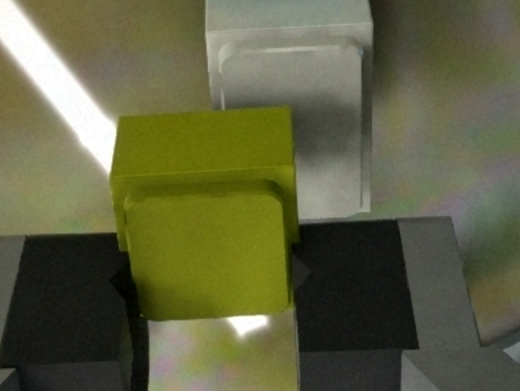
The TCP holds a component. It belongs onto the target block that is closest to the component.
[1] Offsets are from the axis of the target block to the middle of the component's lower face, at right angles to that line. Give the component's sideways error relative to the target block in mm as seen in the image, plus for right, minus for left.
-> -8.1 mm

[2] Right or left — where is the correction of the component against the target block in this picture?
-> Right

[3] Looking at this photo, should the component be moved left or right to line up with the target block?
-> It should be moved right.

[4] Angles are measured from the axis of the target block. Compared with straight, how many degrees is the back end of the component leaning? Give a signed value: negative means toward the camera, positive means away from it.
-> -5.1°

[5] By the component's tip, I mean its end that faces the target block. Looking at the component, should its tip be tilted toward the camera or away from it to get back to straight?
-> toward

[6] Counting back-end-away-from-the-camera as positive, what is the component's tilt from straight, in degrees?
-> -5.1 degrees
